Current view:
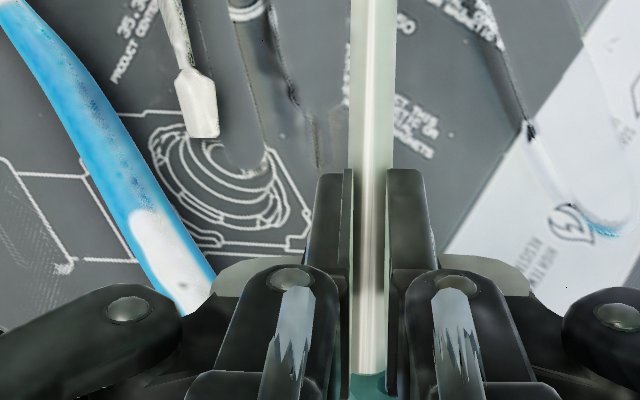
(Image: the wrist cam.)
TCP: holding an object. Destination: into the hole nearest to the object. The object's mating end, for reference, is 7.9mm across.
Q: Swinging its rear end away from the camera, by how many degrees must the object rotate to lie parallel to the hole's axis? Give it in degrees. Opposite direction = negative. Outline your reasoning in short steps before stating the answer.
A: If it were straight, the object would be seen about 63° from end-on
It's seen about 68° from end-on
Its rear end leans 68 - 63 = 5° away from the camera, so its leading end points toward the camera
=> -5
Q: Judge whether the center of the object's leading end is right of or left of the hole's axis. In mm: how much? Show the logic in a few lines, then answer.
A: Leading end at (365, 369), hole at (402, 385)
Gap along the axis ≈ 2.1 mm
Pushed straight in, it lands at (365, 379)
Its miss has a component of 37.1 px left
Scale that way ≈ 5.44 px/mm
Offset = 37.1 / 5.44 = 6.8 mm
=> left, 6.8 mm
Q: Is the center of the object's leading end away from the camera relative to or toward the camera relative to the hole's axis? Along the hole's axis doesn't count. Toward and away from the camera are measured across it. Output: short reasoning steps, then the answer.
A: Leading end at (365, 369), hole at (402, 385)
Gap along the axis ≈ 2.1 mm
Pushed straight in, it lands at (365, 379)
Its miss has a component of 4.1 px away from the camera
Scale that way ≈ 2.64 px/mm
Offset = 4.1 / 2.64 = 1.6 mm
=> away
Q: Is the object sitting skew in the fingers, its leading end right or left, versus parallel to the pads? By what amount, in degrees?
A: left, 1°
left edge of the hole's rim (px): (376, 384)
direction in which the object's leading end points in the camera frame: [-0.01, 0.99, 0.15]
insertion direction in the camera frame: [0.00, 0.97, 0.25]
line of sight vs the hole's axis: 62°
